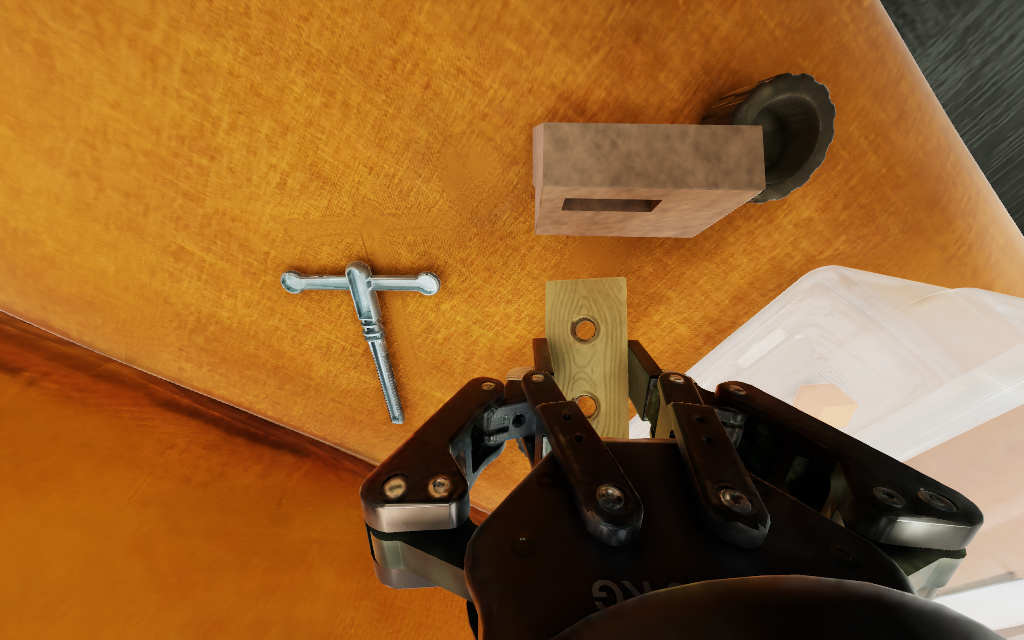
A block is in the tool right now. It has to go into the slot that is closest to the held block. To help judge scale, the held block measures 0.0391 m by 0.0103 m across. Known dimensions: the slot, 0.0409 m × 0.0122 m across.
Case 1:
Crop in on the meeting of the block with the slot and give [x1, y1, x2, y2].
[490, 160, 810, 480]
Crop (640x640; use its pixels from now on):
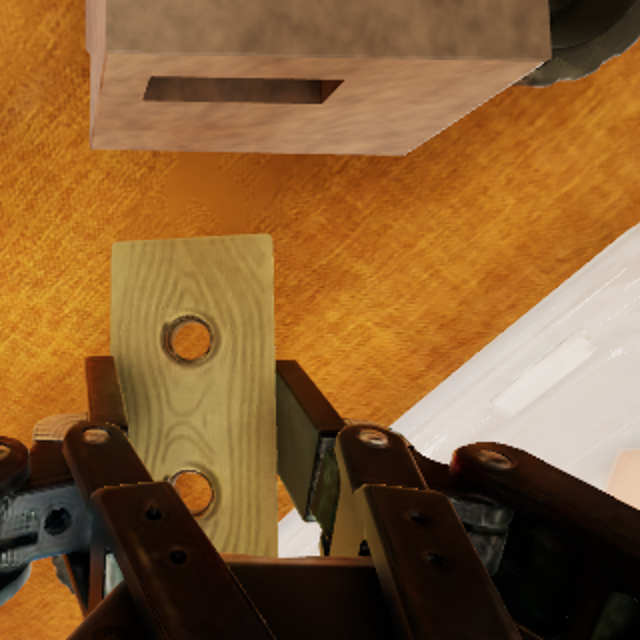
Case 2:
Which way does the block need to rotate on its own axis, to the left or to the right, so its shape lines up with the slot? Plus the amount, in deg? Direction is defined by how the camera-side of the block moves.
18 degrees right
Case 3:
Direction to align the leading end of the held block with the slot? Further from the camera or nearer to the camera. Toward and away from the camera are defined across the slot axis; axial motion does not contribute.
Nearer
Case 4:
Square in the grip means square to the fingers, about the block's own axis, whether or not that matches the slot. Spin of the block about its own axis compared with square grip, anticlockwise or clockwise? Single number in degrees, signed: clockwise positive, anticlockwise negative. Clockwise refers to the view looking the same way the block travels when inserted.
-18
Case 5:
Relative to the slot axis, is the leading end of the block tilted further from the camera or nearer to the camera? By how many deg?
1 degree further
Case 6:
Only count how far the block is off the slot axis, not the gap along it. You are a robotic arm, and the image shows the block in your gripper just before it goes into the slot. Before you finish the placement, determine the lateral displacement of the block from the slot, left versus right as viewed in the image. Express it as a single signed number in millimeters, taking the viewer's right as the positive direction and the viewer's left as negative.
-11.1 mm
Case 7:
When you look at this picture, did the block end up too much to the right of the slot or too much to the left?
left
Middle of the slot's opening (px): [239, 90]
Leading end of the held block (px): [191, 241]
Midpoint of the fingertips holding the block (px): [182, 394]
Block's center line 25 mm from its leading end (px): [191, 340]
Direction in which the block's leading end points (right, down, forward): [0.02, -0.99, 0.12]
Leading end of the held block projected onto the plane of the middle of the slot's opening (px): [191, 134]
